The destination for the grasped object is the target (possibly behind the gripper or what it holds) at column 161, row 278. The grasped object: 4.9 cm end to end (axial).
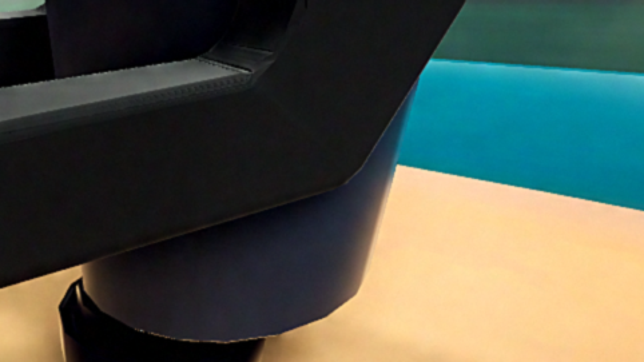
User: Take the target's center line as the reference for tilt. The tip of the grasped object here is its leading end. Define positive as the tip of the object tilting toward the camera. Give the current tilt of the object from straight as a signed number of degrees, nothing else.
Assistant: -2

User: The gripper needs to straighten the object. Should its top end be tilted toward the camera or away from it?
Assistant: away

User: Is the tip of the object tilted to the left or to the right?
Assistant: The tip is tilted to the right.

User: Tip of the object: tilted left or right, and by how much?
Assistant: Right by 4°
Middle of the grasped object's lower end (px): (213, 262)
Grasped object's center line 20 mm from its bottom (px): (222, 74)
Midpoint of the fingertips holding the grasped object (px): (267, 56)
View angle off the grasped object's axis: 58°
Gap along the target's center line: 0.0016 m
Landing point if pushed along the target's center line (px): (212, 274)
